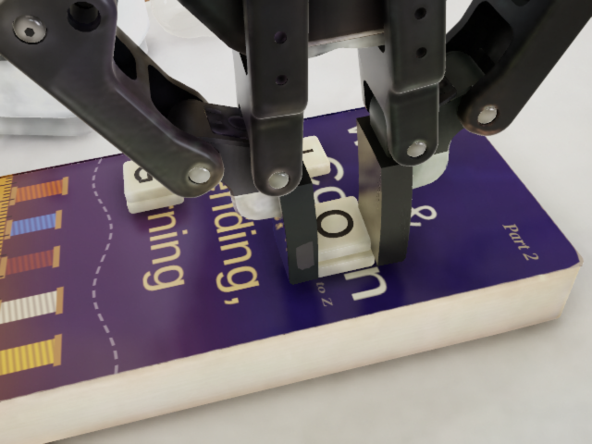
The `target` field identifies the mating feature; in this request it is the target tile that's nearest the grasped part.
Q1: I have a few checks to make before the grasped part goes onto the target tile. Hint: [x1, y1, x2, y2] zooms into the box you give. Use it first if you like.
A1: [280, 160, 440, 320]
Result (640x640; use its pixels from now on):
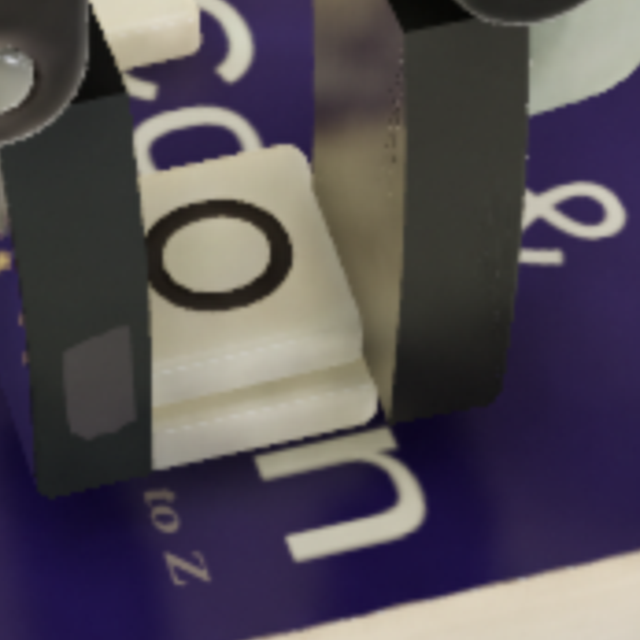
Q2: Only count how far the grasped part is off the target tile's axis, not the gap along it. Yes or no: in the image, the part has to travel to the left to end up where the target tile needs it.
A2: No
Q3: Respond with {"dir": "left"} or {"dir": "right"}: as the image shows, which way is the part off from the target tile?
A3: {"dir": "left"}
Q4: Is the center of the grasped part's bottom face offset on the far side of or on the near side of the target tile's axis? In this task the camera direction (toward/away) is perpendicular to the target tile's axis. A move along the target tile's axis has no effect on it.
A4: far side
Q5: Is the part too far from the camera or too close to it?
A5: Too far from the camera, by 2 mm.
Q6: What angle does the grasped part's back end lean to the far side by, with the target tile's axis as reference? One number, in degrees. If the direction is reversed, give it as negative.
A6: -9
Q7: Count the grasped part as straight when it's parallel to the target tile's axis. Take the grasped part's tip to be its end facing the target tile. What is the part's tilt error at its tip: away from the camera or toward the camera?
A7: The tip is off by 9° away from the camera.
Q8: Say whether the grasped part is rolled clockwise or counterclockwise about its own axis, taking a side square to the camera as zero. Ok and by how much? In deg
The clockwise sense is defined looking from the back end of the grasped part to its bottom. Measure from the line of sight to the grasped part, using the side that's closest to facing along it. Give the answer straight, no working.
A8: counterclockwise, 16 degrees
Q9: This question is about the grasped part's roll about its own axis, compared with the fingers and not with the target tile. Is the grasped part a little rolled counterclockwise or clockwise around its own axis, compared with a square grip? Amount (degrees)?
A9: counterclockwise, 1 degree
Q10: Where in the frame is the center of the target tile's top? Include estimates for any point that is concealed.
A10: (225, 322)
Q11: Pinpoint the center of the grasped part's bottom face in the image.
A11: (215, 288)
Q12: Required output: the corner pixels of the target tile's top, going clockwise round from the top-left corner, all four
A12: (74, 266), (308, 216), (384, 382), (134, 437)
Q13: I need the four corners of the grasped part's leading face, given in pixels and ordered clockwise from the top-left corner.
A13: (65, 221), (298, 170), (372, 359), (126, 415)
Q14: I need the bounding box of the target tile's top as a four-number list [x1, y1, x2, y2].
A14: [74, 216, 384, 437]
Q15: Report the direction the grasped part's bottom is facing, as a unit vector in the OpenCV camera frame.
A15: [0.05, 0.61, 0.79]
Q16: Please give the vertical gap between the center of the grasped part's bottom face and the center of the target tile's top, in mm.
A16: 2 mm
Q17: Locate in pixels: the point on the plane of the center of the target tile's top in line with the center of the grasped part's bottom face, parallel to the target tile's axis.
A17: (216, 305)
